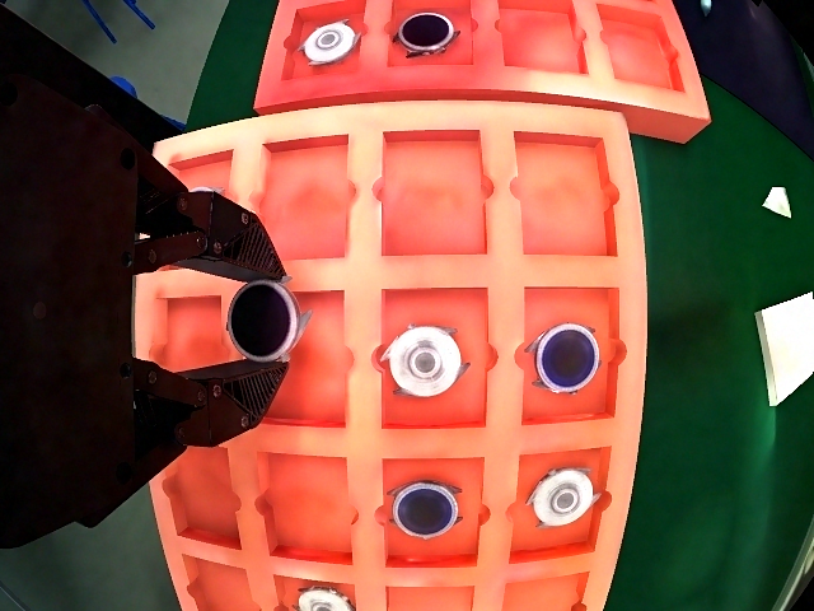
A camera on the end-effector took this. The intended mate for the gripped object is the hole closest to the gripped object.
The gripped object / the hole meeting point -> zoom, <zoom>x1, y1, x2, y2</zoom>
<zoom>130, 140, 490, 500</zoom>
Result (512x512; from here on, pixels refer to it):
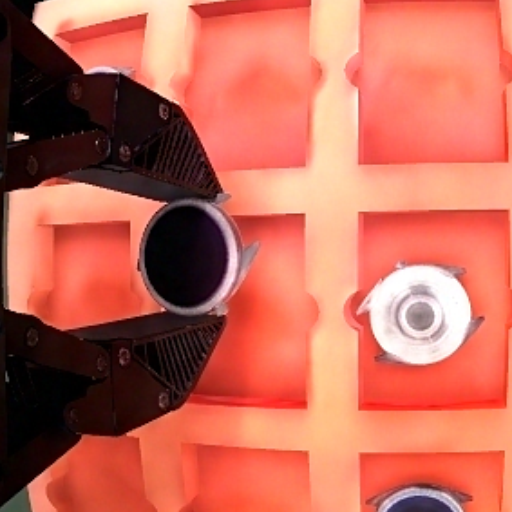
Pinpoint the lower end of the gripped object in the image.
(198, 256)
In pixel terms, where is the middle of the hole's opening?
(236, 312)
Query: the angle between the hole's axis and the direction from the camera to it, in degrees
22
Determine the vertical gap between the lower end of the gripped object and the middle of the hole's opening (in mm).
29.2
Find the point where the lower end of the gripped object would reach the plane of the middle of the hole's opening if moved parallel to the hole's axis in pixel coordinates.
(227, 256)
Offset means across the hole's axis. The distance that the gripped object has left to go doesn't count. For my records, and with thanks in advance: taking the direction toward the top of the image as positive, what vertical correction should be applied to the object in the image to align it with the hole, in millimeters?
-23.7 mm
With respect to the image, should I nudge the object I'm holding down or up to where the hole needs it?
down
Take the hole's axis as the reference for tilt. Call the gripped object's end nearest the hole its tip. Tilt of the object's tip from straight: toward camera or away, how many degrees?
Toward, 4°
